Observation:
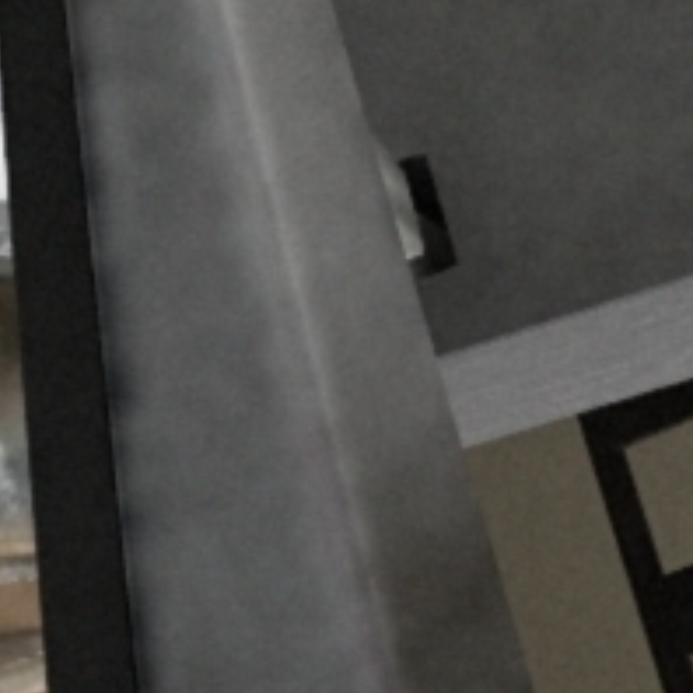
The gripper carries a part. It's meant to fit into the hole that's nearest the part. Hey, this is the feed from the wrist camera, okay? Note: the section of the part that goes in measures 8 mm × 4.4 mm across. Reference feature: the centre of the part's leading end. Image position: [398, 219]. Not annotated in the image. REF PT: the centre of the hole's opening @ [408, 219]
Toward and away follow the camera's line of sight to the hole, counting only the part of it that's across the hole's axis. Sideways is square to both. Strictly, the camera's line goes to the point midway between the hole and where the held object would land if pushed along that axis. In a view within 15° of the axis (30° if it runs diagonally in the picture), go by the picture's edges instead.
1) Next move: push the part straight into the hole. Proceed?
Not yet. Swing the part's rear end 3 degrees down in the image and 3 degrees closer to the camera, pivoting on its leading end. Then push it straight in.
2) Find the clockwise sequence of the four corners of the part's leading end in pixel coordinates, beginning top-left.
[371, 181], [404, 170], [426, 257], [392, 268]
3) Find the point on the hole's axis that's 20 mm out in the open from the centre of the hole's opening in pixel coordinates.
[317, 163]
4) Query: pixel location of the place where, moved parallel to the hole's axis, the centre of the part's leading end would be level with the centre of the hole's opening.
[408, 225]
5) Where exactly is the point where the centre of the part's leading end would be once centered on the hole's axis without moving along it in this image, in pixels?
[398, 213]
